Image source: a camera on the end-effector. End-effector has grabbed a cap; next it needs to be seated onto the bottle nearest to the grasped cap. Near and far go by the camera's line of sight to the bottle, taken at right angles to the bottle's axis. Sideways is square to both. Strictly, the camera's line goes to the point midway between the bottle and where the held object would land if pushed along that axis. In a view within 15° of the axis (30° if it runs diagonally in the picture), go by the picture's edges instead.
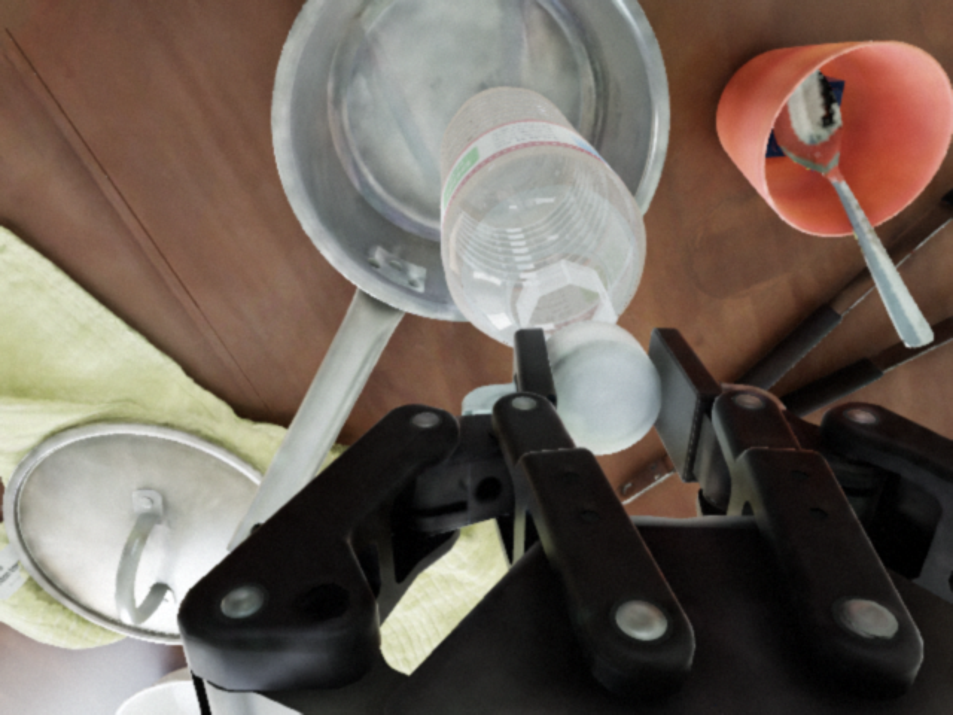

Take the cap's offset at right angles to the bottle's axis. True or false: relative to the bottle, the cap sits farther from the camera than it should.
True

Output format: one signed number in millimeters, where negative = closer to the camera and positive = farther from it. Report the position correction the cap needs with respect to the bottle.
-13.1

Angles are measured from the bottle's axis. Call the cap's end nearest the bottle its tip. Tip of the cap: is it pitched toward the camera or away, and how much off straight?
Away, 11°

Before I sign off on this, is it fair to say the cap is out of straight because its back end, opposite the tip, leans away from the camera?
No

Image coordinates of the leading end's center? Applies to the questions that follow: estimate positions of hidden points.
(589, 375)

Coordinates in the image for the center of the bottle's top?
(569, 323)

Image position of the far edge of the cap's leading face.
(608, 424)

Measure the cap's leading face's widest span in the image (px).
117 px

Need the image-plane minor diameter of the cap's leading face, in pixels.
107 px

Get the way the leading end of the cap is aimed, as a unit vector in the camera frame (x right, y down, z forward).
[-0.01, -0.33, 0.95]

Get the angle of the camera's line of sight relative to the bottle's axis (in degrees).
29°

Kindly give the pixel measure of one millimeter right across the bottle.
4.0

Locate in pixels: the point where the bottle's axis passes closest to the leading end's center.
(573, 334)

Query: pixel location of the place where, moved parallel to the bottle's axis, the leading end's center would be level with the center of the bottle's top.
(584, 363)

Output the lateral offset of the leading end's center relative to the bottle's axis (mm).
13.1 mm
